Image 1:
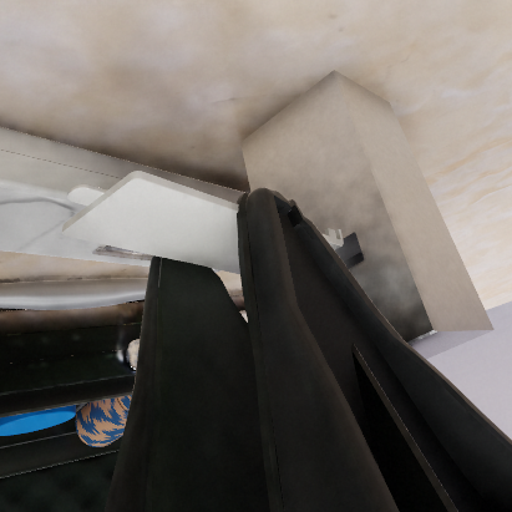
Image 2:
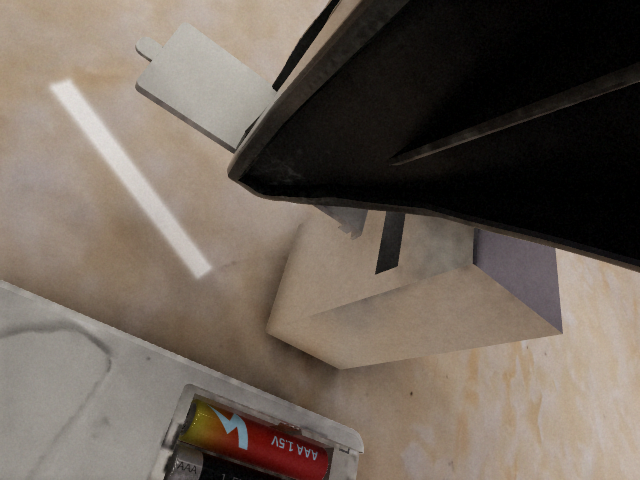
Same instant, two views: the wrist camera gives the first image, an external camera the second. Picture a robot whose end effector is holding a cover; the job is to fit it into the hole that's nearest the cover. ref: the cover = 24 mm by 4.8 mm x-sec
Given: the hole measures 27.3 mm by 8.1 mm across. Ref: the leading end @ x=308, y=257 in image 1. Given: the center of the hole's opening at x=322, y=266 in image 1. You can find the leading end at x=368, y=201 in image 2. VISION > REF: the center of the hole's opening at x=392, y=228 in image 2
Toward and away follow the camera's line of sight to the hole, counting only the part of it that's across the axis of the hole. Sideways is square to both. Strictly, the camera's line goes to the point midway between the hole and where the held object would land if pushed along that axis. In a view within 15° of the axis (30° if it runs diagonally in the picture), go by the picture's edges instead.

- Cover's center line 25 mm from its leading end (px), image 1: x=239, y=237
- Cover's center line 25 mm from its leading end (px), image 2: x=292, y=149
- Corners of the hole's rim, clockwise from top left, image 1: x=285, y=273, x=355, y=231, x=364, y=260, x=291, y=300
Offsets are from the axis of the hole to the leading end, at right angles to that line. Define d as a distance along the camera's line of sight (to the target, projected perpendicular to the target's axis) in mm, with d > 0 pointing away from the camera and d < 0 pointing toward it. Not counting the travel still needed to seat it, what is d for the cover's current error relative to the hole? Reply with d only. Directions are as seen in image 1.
-2.4
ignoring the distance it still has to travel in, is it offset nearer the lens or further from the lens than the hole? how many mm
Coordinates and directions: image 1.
nearer the lens, 2.4 mm
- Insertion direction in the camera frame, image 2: [0.75, 0.50, 0.43]
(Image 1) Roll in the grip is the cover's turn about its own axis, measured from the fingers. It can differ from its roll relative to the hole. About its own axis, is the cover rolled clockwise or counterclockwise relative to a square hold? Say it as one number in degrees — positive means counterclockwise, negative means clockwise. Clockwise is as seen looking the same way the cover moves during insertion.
-1
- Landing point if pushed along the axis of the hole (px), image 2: x=392, y=220
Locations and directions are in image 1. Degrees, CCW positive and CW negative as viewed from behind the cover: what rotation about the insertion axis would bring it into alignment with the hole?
2°
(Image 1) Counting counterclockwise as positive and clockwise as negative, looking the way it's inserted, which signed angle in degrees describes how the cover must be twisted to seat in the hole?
2°
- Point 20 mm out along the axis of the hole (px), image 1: x=273, y=260
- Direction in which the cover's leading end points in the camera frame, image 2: [0.80, 0.49, 0.35]
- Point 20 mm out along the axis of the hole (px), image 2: x=339, y=188
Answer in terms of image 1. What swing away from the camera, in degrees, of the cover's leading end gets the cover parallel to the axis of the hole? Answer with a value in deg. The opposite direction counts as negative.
1
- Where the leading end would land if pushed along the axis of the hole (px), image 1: x=330, y=260
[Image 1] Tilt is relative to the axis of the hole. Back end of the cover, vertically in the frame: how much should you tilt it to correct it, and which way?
5°, down
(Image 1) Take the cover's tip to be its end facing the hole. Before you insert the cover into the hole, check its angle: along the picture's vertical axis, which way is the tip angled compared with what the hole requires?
Down
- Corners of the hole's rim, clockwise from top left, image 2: x=388, y=196, x=409, y=185, x=397, y=266, x=374, y=274
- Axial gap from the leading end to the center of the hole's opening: 9.6 mm
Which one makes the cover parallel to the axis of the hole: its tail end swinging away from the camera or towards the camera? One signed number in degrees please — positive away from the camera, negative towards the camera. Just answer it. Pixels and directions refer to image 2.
-5
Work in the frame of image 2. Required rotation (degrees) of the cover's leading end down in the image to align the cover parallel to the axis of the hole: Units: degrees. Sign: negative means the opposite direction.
2
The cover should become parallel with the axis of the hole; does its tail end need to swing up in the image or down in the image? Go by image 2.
Up
